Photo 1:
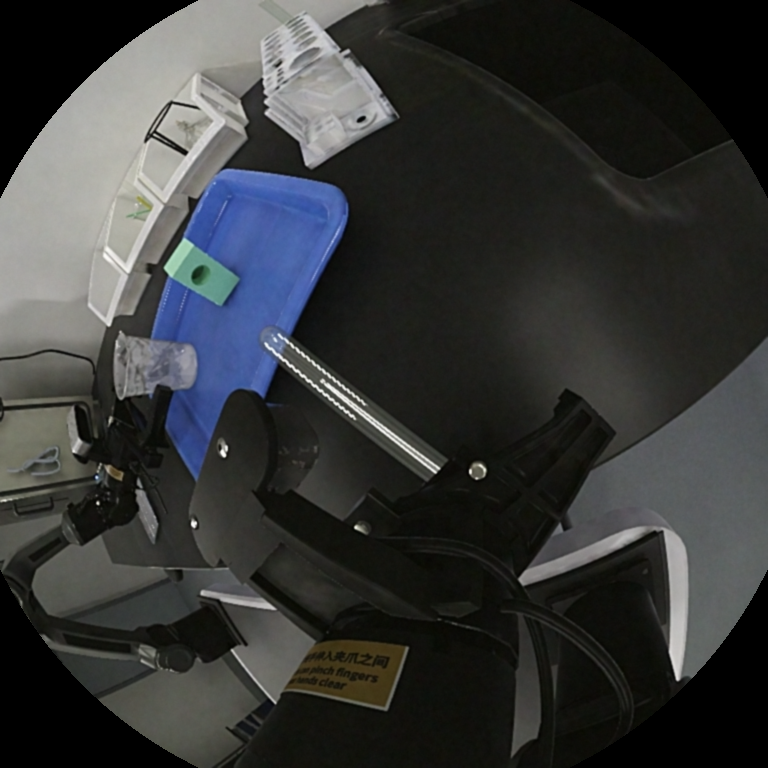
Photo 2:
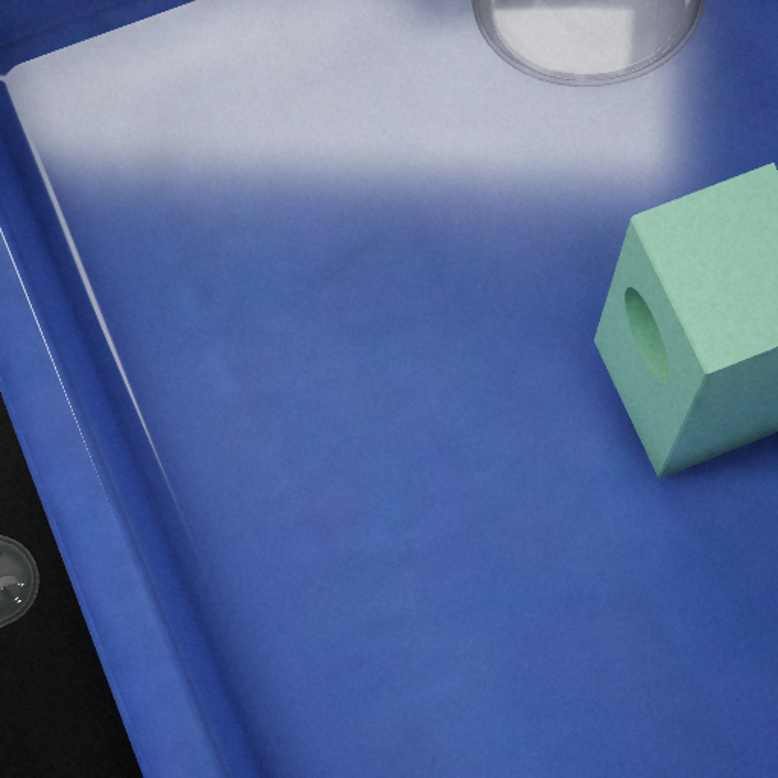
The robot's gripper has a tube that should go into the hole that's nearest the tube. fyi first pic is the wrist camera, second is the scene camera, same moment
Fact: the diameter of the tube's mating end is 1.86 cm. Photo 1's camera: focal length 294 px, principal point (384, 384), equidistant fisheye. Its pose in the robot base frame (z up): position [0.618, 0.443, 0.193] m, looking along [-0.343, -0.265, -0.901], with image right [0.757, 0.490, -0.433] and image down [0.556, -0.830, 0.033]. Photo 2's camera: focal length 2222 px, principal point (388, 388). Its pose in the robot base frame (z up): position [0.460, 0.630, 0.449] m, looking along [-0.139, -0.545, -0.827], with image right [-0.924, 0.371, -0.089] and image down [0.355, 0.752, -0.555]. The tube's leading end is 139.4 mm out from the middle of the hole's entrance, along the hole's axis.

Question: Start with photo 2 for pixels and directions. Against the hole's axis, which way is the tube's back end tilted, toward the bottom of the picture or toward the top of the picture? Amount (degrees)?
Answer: Down, 3°
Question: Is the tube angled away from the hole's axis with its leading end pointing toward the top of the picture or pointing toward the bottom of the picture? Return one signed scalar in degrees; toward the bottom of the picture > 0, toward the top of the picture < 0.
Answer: -3
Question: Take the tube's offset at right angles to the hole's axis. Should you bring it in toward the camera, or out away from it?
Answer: Out away from it
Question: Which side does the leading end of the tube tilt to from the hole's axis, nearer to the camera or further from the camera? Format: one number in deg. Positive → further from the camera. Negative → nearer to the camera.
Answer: -16
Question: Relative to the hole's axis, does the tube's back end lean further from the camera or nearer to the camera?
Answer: Further
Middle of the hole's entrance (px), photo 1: (200, 275)
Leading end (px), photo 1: (263, 331)
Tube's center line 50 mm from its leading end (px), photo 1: (318, 377)
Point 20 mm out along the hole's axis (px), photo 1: (207, 281)
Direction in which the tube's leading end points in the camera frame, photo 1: [-0.79, -0.61, 0.06]
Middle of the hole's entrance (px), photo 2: (646, 334)
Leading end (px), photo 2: (32, 562)
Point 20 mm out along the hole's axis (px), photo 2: (562, 367)
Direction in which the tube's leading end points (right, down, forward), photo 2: [0.90, -0.41, -0.15]
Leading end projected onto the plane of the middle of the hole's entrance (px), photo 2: (657, 321)
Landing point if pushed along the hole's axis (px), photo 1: (193, 268)
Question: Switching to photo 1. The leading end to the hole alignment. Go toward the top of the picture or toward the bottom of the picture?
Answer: Down
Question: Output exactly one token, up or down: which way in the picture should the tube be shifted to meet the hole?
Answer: down
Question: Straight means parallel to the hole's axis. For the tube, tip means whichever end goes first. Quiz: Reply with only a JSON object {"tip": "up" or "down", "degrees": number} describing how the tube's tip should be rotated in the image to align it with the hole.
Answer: {"tip": "down", "degrees": 16}
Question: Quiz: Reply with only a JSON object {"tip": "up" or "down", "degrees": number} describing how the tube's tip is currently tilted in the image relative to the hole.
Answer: {"tip": "up", "degrees": 16}
